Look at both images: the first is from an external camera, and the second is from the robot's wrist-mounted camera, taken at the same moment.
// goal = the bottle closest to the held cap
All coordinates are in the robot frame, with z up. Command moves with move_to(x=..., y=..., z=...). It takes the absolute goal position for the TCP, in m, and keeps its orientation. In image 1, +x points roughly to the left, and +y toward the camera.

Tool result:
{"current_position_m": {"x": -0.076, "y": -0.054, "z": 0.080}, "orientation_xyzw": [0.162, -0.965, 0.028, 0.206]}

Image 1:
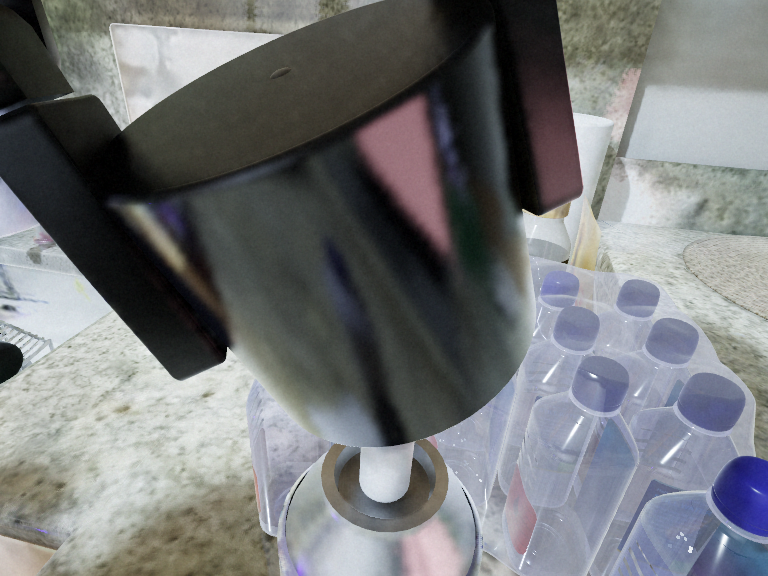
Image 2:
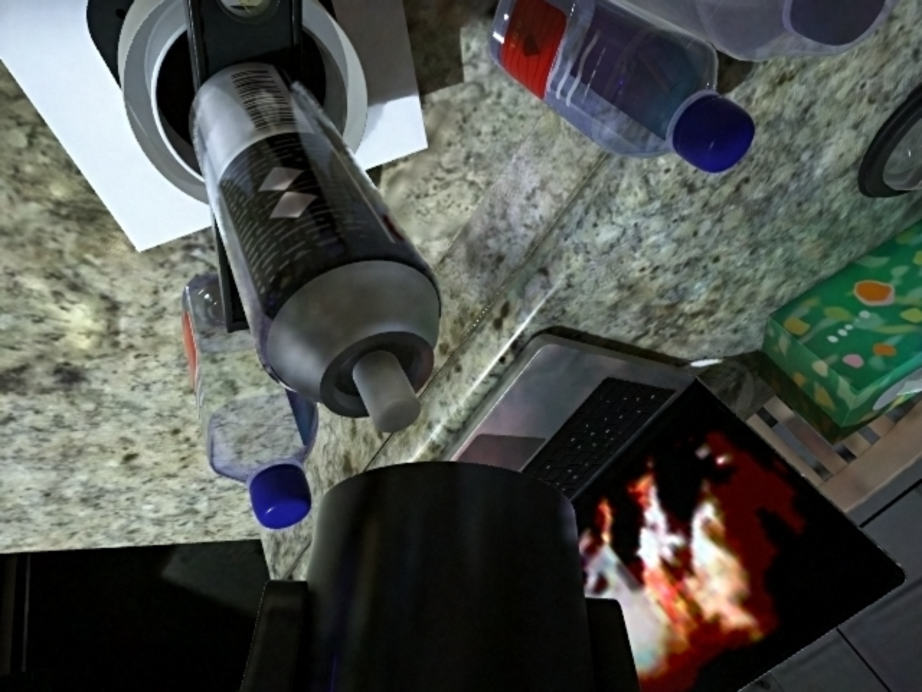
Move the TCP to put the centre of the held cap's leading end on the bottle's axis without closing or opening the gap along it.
move_to(x=-0.077, y=-0.054, z=0.080)
